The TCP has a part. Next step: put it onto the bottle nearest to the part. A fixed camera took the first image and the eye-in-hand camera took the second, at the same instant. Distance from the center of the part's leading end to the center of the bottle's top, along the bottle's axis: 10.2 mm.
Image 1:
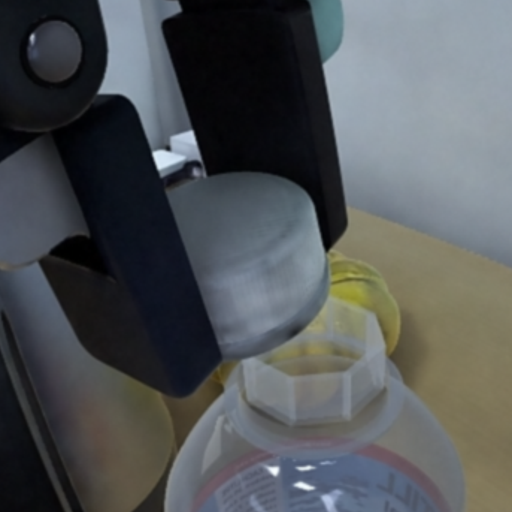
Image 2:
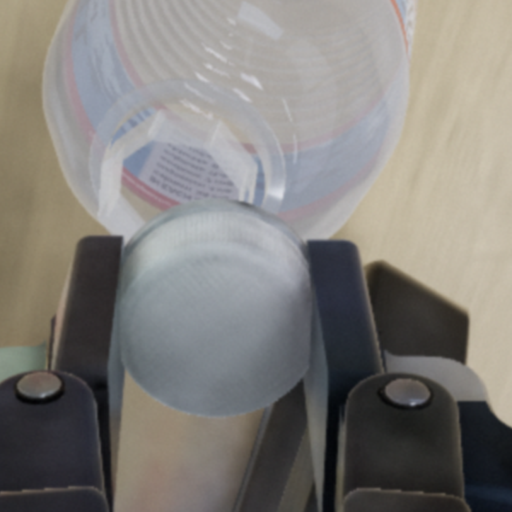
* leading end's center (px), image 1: (232, 290)
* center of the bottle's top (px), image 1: (311, 335)
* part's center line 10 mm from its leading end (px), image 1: (215, 234)
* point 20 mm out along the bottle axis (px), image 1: (304, 217)
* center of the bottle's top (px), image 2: (172, 204)
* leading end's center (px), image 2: (215, 289)
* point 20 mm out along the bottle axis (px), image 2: (143, 268)
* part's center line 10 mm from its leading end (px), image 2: (216, 326)
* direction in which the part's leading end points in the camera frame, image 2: [0.01, -0.42, 0.91]
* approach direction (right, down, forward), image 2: [0.19, -0.42, 0.89]
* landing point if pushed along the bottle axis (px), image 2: (226, 256)
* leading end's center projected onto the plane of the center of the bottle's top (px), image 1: (240, 346)
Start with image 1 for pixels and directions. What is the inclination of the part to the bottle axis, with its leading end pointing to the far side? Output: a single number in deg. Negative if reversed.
8
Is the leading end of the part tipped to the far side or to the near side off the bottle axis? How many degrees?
8° to the far side
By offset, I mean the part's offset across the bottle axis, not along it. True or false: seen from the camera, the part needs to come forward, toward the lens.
False
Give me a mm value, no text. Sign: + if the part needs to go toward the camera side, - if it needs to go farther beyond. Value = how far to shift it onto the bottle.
-1.3
